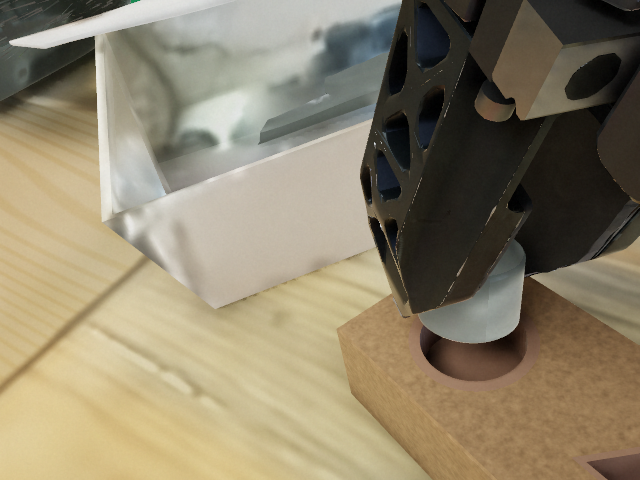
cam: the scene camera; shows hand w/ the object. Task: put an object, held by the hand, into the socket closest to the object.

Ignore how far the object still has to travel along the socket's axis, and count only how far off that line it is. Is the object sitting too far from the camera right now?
Yes
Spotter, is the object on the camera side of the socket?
No
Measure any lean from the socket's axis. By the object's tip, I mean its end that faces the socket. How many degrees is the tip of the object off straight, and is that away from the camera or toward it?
12°, toward the camera
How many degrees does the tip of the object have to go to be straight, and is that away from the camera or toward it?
12°, away from the camera
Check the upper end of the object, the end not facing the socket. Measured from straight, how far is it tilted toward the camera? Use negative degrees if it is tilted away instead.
-12°
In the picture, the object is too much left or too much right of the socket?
Too much left
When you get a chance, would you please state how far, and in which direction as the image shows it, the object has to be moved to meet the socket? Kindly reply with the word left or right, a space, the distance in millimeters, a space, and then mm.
right 0.9 mm
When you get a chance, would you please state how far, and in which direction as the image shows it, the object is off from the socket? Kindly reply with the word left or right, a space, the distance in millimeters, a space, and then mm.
left 0.9 mm
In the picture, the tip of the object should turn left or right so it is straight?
right
